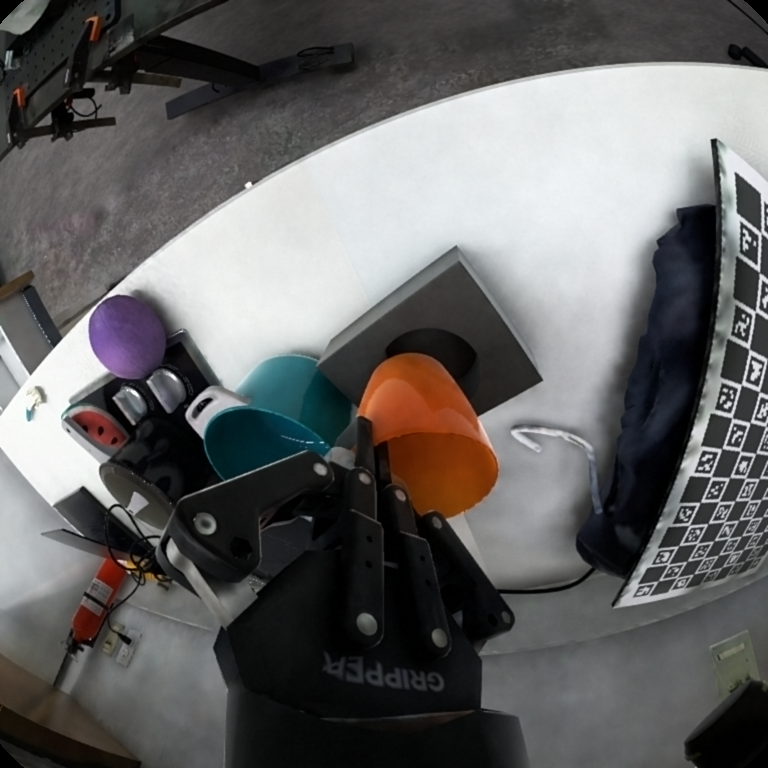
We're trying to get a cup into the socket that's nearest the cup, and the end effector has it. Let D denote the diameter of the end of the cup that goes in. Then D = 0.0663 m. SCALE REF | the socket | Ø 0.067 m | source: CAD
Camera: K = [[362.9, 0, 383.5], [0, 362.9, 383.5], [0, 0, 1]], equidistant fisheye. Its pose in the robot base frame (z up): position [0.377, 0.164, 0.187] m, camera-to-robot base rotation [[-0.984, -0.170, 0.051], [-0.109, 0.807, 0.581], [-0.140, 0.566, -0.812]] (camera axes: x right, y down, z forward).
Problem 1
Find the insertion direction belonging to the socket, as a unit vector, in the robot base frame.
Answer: [0.00, 0.00, -1.00]

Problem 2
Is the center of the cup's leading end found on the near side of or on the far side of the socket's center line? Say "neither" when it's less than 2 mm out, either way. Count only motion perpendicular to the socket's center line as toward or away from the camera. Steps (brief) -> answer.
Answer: Leading end at [409, 385], socket at [429, 374]
Gap along the axis ≈ 4.5 mm
Pushed straight in, it lands at [409, 381]
Its miss has a component of 8.6 px to the far side
Scale that way ≈ 1.28 px/mm
Offset = 8.6 / 1.28 = 6.7 mm
Answer: far side

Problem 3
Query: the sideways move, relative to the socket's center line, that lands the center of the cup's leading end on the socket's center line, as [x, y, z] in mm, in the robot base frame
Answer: [-11.9, -7.6, 0.0]

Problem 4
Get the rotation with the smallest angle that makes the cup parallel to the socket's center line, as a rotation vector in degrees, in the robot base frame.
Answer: [3, 10, 0]

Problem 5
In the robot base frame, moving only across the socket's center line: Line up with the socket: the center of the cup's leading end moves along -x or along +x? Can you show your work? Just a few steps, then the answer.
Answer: Move right ≈ 12.5 mm, along [-1.00, -0.08, 0.00]
Move to the far side ≈ -6.7 mm, along [-0.08, 1.00, 0.00]
x: 12.5 × -1.0 + -6.7 × -0.08 = -12.0 mm
Answer: -x

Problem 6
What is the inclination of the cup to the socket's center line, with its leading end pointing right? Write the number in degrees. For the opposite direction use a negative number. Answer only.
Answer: -10

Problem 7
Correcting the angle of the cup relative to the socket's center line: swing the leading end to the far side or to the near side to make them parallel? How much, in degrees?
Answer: 3° to the far side

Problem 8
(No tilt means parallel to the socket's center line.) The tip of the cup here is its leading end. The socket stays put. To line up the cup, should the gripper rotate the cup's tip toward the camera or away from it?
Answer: Rotate the tip 3° away from the camera.
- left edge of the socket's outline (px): [378, 369]
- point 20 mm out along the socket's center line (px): [428, 393]
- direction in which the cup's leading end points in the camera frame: [-0.03, -0.62, 0.78]
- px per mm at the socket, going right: 1.5
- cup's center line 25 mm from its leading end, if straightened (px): [405, 409]
